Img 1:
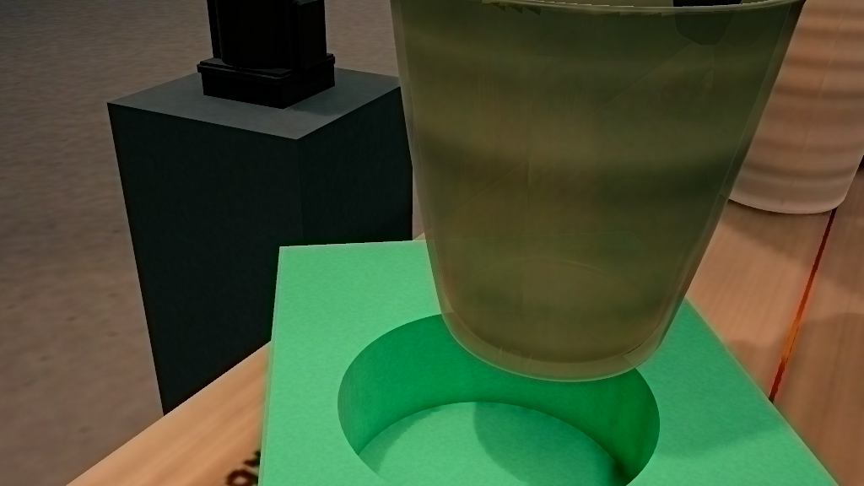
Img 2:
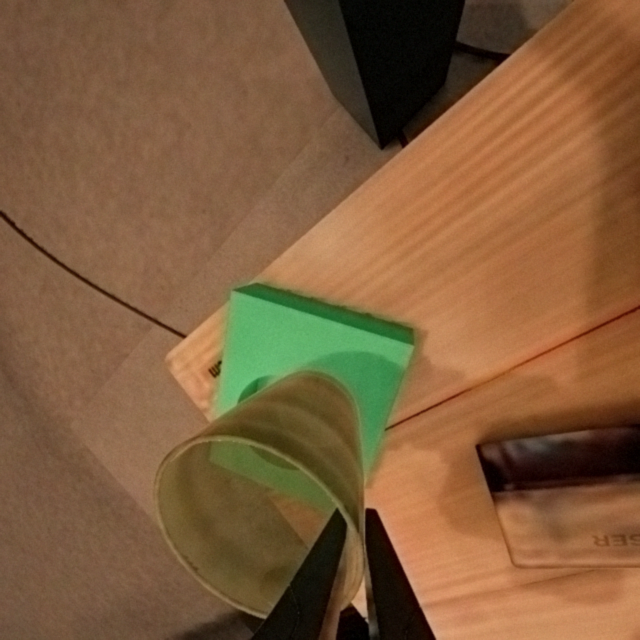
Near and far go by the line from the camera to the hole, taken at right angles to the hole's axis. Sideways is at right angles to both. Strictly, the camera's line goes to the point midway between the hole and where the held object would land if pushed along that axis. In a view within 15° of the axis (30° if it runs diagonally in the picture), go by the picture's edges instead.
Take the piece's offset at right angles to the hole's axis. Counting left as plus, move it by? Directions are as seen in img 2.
11.7 mm
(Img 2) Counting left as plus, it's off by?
-11.7 mm
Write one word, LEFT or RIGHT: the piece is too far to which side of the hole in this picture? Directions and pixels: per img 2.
RIGHT
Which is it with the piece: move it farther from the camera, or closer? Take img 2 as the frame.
Move it farther from the camera, 26.0 mm.
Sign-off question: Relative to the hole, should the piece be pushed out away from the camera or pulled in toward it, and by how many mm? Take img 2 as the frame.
Out away from the camera, 26.0 mm
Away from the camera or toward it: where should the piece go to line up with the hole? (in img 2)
Away from it
